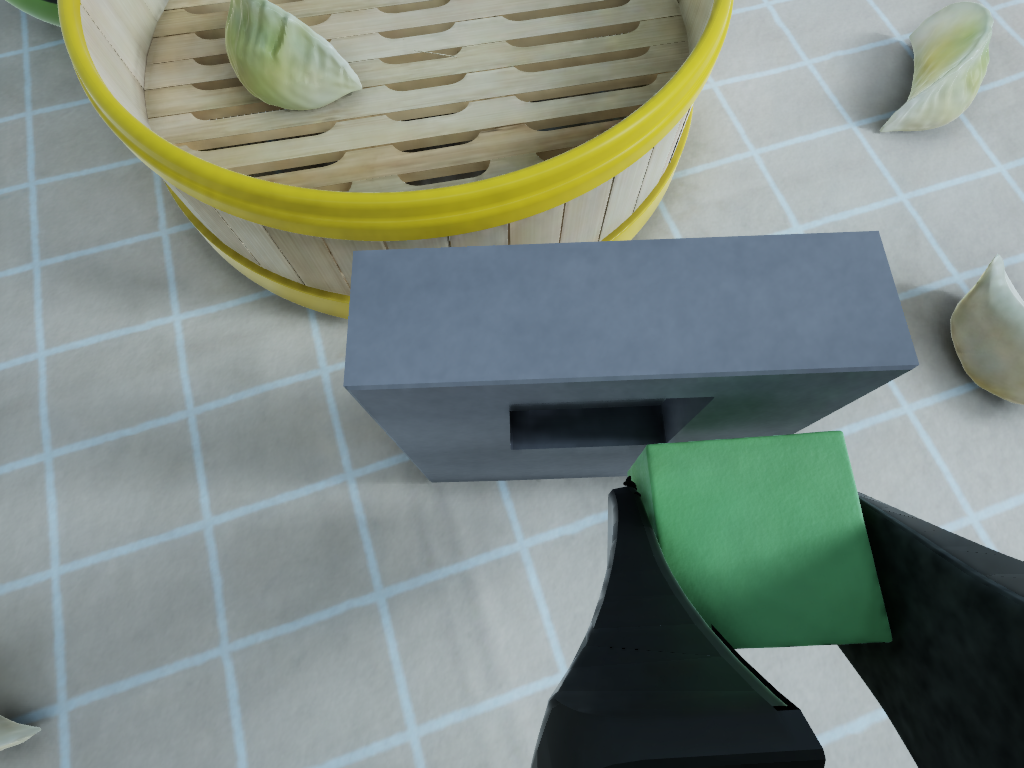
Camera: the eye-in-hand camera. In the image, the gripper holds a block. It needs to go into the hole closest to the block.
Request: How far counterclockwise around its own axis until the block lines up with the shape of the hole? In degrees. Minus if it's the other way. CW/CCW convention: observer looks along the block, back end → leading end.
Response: -5.3
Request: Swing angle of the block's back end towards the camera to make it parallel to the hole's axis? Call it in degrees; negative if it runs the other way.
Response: 2.4
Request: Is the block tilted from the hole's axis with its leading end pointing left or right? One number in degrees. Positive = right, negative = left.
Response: -0.5
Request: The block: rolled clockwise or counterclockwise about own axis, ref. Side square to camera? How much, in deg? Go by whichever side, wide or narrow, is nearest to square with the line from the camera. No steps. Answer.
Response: clockwise, 15.1°
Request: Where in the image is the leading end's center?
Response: [718, 453]
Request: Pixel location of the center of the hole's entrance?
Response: [598, 427]
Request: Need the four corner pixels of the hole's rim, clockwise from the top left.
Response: [507, 404], [716, 396], [666, 444], [510, 449]
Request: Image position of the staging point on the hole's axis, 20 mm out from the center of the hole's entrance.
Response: [606, 519]
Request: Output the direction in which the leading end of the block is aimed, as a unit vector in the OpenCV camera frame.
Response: [-0.05, -0.95, 0.30]
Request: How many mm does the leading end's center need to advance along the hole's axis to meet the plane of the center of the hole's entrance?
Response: 8.2 mm
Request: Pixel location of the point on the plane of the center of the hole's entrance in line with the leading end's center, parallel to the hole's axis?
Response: [712, 414]
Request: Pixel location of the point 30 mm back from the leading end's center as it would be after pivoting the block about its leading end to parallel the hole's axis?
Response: [744, 610]
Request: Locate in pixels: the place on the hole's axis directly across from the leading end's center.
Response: [601, 463]
